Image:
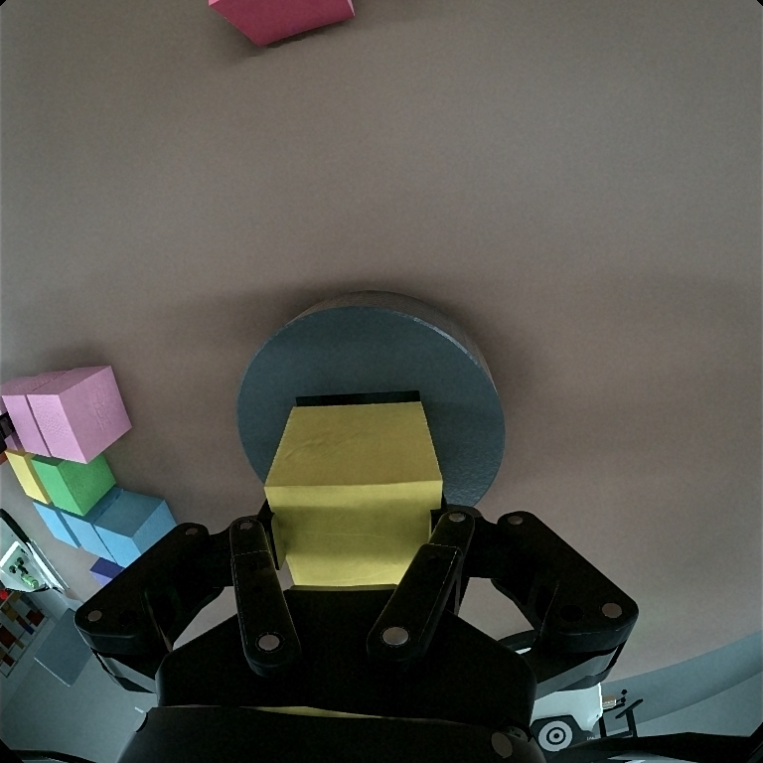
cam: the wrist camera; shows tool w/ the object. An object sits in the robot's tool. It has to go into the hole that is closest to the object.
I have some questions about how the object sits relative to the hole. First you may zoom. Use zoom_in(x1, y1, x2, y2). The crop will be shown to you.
zoom_in(170, 300, 470, 600)
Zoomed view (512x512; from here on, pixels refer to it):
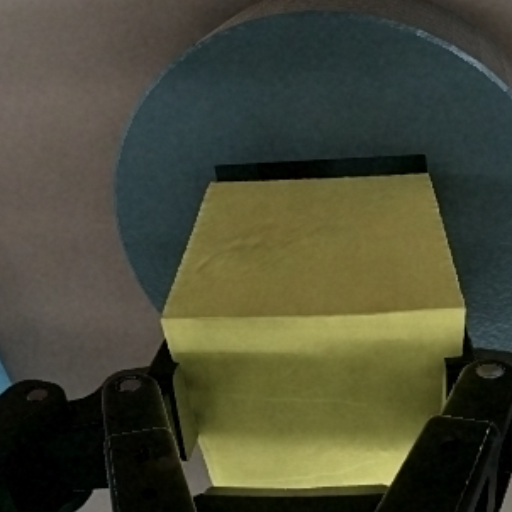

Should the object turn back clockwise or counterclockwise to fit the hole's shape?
counterclockwise

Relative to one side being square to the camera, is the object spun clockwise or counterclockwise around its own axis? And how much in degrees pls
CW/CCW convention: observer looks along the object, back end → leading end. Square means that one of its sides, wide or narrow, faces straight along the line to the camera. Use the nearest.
6° counterclockwise

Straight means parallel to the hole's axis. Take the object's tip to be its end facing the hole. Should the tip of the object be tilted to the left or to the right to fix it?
The tip should be tilted to the right.
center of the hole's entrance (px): (329, 249)
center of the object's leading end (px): (324, 264)
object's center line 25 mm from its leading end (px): (323, 319)
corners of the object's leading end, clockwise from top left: (208, 181), (429, 172), (426, 333), (238, 339)
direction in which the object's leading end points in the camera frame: [-0.03, -0.42, 0.91]
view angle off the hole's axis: 36°
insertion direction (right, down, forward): [0.13, -0.40, 0.91]
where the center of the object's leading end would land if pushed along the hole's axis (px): (329, 249)
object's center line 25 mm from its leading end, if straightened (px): (308, 317)
